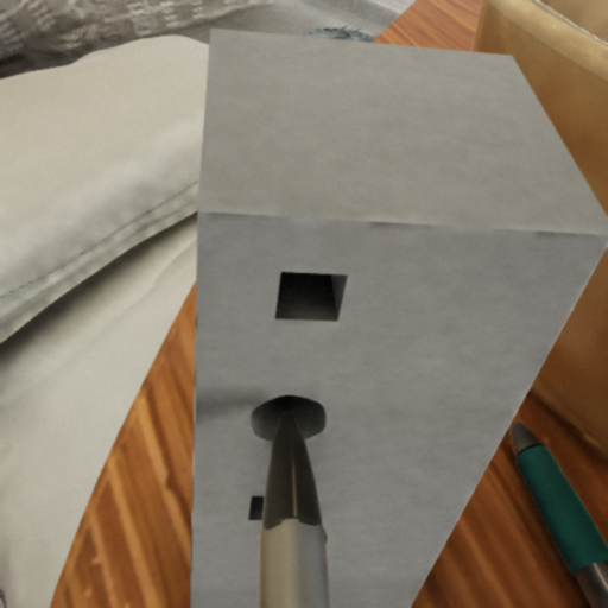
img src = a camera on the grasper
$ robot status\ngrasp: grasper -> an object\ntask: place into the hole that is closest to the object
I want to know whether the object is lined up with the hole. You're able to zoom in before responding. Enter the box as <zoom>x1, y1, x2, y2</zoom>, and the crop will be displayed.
<zoom>130, 258, 480, 608</zoom>
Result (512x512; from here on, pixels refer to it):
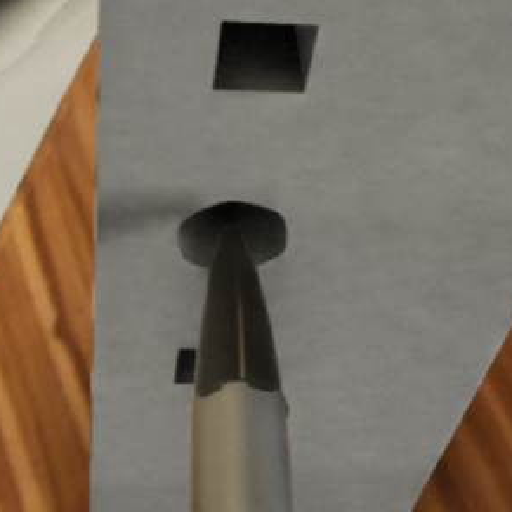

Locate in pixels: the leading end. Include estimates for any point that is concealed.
(231, 227)

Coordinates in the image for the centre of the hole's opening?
(232, 238)

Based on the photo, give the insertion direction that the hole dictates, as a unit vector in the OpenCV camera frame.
[-0.06, -0.70, 0.71]

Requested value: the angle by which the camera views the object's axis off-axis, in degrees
54

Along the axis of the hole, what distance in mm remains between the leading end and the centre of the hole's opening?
3 mm

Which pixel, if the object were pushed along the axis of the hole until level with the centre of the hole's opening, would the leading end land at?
(229, 200)

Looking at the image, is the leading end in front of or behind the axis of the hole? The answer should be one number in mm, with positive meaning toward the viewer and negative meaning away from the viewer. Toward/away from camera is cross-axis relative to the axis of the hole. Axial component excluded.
+6
